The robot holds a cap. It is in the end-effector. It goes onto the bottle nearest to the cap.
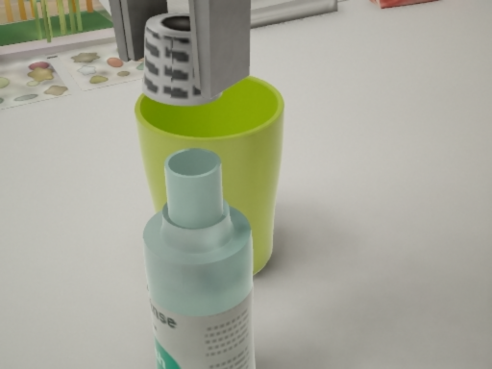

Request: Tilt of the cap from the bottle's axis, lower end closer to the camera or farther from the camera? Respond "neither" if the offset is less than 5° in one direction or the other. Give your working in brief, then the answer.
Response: If it were straight, the cap would be seen about 64° from end-on
It's seen about 67° from end-on
Its tail end leans 67 - 64 = 3° farther from the camera, so its lower end points closer to the camera
=> neither

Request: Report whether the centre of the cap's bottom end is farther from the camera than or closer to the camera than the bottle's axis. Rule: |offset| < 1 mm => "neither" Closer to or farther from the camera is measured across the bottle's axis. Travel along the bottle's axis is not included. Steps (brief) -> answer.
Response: Lower end at (182, 89), bottle at (192, 162)
Gap along the axis ≈ 25.7 mm
Pushed straight on, it lands at (186, 154)
Its miss has a component of 8.7 px farther from the camera
Scale that way ≈ 1.46 px/mm
Offset = 8.7 / 1.46 = 6.0 mm
=> Farther

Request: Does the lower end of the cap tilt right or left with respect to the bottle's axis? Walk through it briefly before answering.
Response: Lower end at (182, 89)
20 mm back along its center line: (184, 32)
If it were straight, that would be at (178, 34)
The difference has a component of 5.8 px right
At about 3.07 px/mm, that's 5.8 / 3.07 = 1.9 mm
Its tail end leans asin(1.9 / 20) = 5° that way, so its lower end points left
=> Left

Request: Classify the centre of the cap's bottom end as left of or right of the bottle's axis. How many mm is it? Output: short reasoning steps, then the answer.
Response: Lower end at (182, 89), bottle at (192, 162)
Gap along the axis ≈ 25.7 mm
Pushed straight on, it lands at (186, 154)
Its miss has a component of 5.5 px left
Scale that way ≈ 2.82 px/mm
Offset = 5.5 / 2.82 = 2.0 mm
=> 2.0 mm left
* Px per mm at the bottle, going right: 2.8
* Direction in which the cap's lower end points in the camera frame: [-0.07, 0.87, 0.50]
